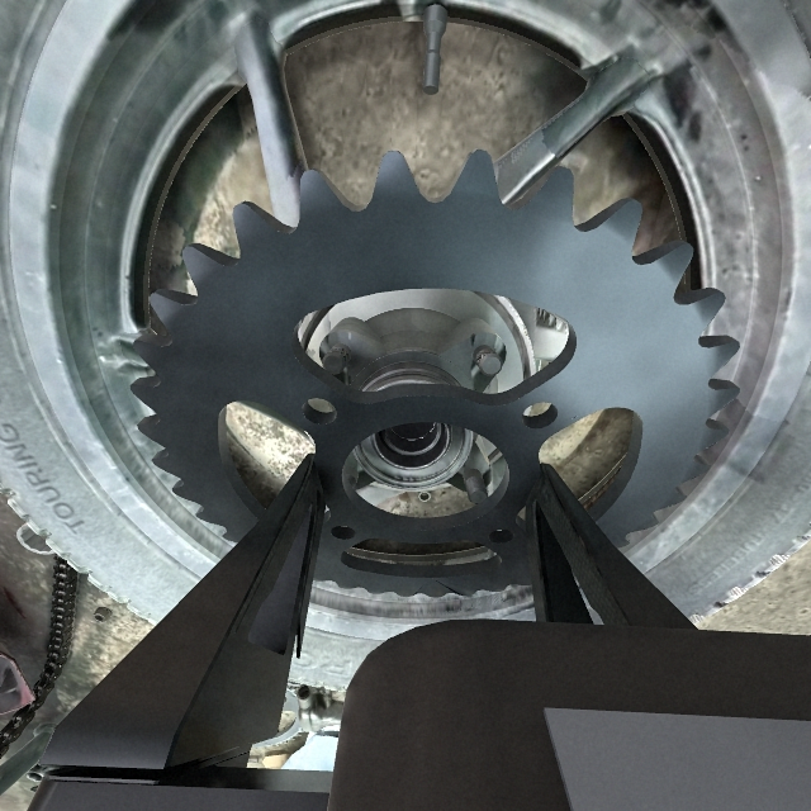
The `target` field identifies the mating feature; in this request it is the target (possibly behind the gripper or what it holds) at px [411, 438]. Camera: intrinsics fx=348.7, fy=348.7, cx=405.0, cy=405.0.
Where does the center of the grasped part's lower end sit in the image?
(424, 471)
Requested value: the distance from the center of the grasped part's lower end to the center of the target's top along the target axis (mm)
26.7
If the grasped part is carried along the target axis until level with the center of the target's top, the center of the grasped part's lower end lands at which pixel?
(422, 438)
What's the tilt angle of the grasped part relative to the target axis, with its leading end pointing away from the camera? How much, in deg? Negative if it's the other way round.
-16
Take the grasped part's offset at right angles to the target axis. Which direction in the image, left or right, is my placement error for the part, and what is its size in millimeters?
Right, 5.1 mm
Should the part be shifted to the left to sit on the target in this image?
Yes
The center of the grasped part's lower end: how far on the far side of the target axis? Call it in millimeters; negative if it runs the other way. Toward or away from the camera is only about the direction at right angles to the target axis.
-0.2
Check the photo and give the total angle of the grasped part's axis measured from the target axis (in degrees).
17
